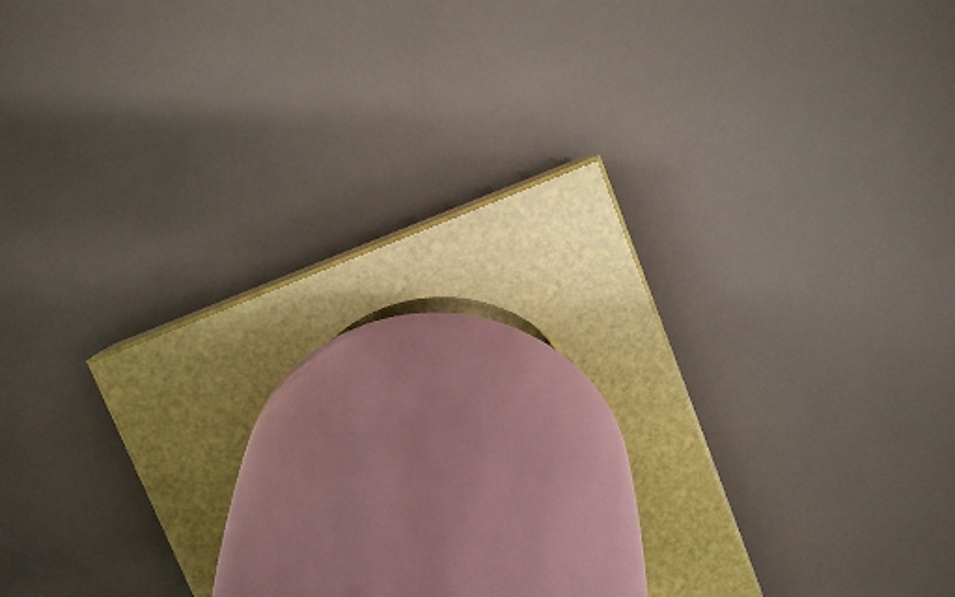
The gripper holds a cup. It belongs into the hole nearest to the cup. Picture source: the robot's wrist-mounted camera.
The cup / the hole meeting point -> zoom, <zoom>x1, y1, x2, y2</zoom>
<zoom>100, 17, 680, 597</zoom>
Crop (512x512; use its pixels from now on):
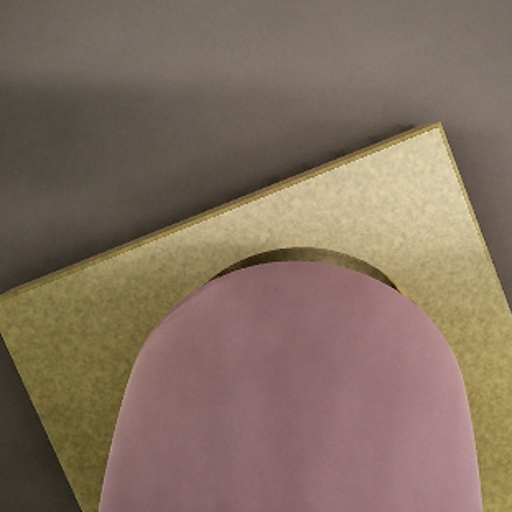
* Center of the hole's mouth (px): (300, 390)
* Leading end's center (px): (297, 419)
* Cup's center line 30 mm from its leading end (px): (293, 492)
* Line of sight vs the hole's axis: 15.4°
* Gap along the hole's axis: 0.044 m
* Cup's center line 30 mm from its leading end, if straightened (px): (307, 461)
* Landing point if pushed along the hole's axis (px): (285, 374)
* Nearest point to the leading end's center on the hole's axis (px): (315, 437)

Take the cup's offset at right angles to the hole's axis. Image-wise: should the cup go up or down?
Down

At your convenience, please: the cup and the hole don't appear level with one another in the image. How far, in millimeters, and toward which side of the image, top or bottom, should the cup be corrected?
Toward the bottom, 5 mm

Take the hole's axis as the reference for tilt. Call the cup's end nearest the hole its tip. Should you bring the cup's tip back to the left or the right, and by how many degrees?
The left, 5.5°

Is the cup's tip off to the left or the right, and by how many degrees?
The right, 5.5°

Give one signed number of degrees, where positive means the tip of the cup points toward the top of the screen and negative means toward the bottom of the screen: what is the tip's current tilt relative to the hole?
13.1

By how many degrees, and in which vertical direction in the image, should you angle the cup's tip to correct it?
13.1° down
